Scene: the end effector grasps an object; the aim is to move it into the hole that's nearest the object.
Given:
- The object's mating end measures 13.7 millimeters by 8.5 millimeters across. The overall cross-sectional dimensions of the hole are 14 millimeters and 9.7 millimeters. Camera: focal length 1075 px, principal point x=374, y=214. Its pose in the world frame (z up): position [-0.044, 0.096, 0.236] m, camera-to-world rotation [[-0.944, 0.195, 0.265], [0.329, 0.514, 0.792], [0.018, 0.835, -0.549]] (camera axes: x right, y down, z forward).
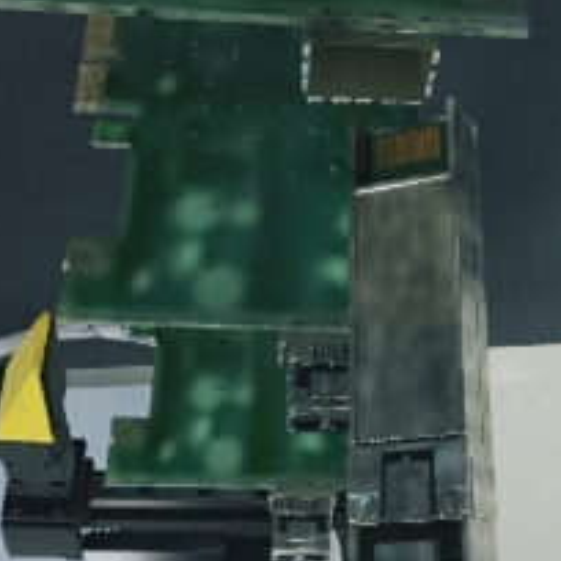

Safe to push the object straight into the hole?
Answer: No. Tilt the object's tail end 11.2 degrees toward the camera, pivoting on its leading end. Twist it 29.9 degrees clockwise, as seen from its tail end. Move the object 5.0 mm left and 7.0 mm toward the camera. Then guide it straight in.

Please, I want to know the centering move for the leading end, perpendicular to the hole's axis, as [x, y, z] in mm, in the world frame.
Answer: [2.7, -8.1, 0.0]

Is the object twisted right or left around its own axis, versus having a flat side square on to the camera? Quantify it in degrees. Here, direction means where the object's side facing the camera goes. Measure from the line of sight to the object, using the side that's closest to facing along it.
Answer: Left, 21.4 degrees

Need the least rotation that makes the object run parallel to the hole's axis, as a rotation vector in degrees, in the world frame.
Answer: [10, -4, 0]

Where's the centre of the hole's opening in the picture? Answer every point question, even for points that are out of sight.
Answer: x=368, y=72

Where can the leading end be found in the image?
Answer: x=412, y=117

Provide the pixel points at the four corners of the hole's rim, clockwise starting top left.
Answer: x=310, y=41, x=434, y=48, x=422, y=102, x=306, y=96

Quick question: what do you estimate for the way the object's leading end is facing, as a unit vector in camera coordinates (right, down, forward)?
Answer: [-0.01, -0.93, 0.38]

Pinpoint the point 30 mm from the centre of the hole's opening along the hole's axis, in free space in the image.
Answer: x=373, y=299

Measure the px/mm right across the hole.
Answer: 8.6

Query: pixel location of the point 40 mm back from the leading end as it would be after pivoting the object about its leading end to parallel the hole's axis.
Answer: x=427, y=429

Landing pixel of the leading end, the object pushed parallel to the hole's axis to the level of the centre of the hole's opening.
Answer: x=412, y=109
